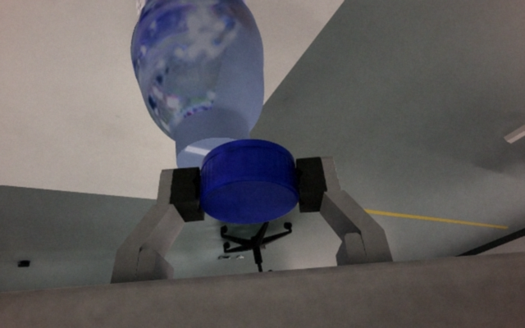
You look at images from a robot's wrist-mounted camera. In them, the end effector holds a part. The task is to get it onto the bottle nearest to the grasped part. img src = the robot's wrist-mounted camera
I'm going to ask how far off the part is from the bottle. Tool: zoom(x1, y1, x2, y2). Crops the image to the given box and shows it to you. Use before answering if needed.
zoom(90, 0, 350, 260)
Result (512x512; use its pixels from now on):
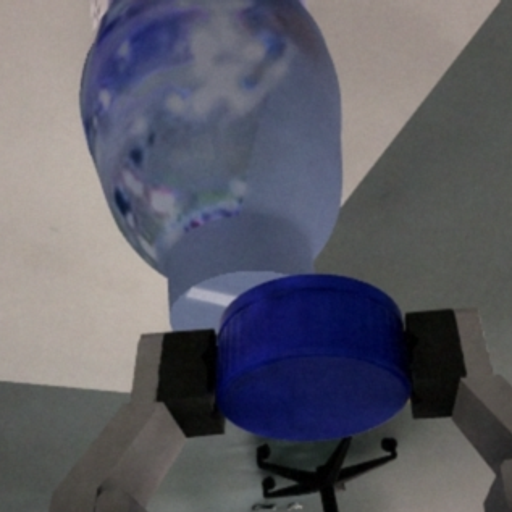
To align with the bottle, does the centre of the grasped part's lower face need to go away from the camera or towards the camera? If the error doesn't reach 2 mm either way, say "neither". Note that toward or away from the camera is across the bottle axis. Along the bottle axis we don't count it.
away
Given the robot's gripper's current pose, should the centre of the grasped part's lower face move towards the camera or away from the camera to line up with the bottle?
away
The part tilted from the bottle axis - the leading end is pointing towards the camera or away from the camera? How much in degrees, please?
1° away
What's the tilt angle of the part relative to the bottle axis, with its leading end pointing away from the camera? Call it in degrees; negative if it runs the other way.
+1
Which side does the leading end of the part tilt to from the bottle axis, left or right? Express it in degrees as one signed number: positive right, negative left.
+8
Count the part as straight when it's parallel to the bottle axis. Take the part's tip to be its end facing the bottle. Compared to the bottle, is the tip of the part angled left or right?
Right.
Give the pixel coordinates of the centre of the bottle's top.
[247, 317]
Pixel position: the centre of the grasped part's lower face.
[311, 331]
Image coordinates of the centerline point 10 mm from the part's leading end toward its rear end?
[314, 370]
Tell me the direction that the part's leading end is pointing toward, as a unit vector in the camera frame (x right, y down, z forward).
[-0.07, -0.82, 0.57]
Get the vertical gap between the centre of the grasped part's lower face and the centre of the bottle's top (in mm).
9
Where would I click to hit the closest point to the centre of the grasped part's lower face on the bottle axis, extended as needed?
[252, 349]
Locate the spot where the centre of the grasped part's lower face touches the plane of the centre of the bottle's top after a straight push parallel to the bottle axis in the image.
[304, 298]
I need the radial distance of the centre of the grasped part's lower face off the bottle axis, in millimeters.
14
